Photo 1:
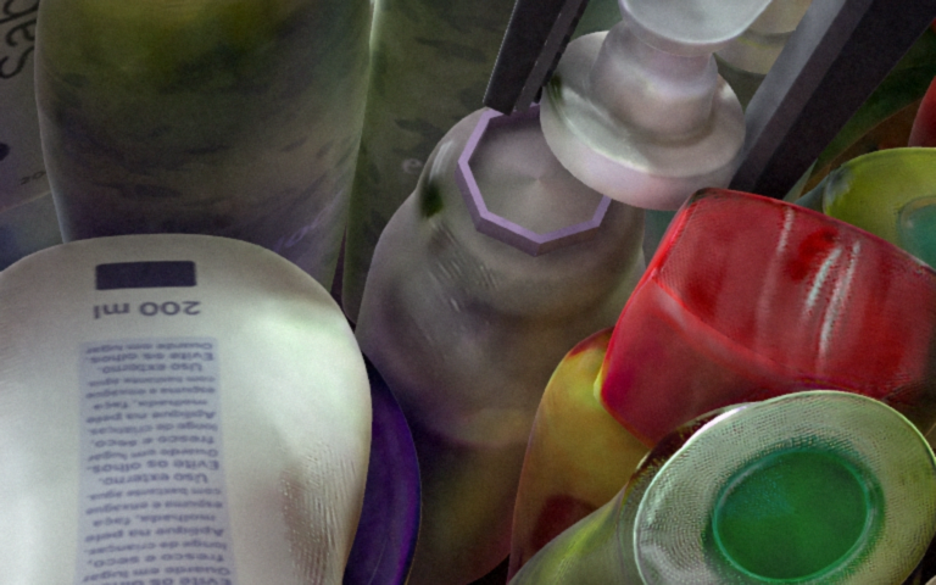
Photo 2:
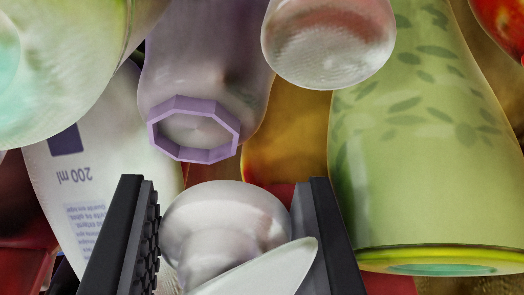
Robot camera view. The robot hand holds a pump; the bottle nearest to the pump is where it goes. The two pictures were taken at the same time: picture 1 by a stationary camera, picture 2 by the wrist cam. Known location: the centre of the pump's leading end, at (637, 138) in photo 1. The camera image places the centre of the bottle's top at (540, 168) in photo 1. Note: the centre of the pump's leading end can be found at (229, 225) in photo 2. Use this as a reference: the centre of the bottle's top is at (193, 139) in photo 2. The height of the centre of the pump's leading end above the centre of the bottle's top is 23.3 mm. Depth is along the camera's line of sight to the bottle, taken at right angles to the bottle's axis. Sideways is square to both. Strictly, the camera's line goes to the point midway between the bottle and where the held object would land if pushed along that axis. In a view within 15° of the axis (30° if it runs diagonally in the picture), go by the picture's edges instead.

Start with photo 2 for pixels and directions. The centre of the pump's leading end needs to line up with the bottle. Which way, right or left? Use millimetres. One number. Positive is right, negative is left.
-12.3
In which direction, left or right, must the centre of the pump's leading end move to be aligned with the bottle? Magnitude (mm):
Left, 12.3 mm
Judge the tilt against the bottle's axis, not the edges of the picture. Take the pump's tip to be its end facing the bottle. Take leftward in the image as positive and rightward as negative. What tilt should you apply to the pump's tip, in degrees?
2°
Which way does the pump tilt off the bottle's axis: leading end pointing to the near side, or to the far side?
Far side
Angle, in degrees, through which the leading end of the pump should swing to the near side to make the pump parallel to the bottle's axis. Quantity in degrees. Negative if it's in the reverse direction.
20
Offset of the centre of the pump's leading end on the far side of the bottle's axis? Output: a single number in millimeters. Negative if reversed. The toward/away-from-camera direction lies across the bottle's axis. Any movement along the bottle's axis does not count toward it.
1.2
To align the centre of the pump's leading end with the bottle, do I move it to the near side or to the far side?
Near side
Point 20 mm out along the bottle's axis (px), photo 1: (562, 107)
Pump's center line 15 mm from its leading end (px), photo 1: (668, 64)
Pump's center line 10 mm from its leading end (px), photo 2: (225, 258)
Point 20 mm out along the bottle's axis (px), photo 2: (181, 205)
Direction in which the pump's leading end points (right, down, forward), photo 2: [0.01, -0.58, 0.82]
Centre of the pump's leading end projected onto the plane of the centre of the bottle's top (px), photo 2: (236, 147)
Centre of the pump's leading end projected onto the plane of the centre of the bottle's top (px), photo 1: (606, 207)
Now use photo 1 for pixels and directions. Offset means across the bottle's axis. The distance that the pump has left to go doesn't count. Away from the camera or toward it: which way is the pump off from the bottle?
toward
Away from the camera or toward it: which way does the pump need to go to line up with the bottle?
away
